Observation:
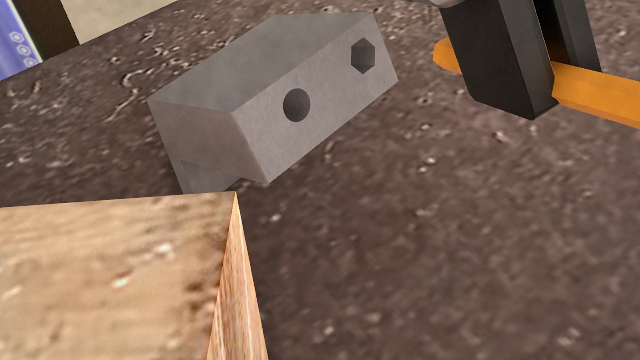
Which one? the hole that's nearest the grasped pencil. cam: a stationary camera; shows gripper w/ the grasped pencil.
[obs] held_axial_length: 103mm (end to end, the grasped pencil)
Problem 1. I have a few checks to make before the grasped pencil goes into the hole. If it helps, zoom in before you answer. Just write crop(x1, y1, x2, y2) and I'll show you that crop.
crop(290, 0, 500, 210)
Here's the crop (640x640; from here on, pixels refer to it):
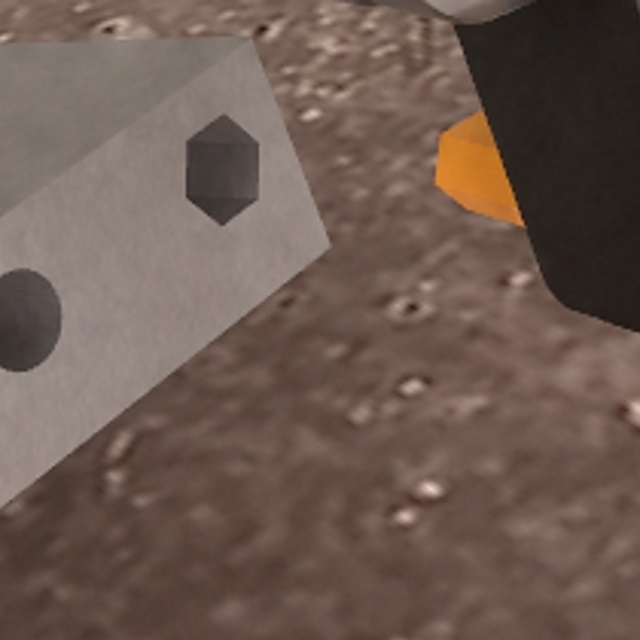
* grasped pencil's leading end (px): (473, 160)
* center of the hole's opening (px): (223, 170)
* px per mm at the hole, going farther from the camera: 8.3
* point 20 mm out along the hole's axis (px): (377, 176)
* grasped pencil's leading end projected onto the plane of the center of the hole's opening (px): (207, 152)

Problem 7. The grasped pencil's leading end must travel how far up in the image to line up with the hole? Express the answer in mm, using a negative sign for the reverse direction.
-1.5

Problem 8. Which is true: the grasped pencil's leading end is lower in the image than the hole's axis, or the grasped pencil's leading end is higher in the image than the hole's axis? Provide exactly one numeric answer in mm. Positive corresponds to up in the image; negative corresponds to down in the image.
1.5

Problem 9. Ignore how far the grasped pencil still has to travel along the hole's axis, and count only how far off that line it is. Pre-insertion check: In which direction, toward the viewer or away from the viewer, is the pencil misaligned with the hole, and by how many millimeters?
Toward the viewer, 2.0 mm

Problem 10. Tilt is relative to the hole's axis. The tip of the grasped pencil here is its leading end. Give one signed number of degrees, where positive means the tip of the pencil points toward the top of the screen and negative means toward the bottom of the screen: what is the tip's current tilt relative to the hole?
8

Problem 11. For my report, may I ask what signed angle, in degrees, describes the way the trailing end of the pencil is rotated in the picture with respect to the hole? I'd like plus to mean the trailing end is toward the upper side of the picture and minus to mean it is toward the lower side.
-8°

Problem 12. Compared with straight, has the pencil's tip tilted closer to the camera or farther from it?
Farther from the camera.

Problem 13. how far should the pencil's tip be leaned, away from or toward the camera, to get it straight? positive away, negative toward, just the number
-14°
